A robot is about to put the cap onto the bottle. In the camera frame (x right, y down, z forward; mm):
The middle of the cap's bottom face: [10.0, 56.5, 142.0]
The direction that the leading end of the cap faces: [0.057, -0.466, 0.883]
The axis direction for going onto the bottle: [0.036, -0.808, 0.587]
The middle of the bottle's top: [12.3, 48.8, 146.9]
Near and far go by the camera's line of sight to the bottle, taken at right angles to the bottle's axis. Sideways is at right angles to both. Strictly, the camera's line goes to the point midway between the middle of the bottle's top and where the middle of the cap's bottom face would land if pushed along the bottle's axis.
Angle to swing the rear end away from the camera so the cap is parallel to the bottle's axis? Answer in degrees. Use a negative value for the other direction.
26

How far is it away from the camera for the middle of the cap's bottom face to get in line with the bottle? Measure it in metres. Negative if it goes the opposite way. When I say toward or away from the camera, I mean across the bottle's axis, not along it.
-0.0004

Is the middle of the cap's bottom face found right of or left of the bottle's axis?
Left

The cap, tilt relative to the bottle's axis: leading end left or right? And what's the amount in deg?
0°
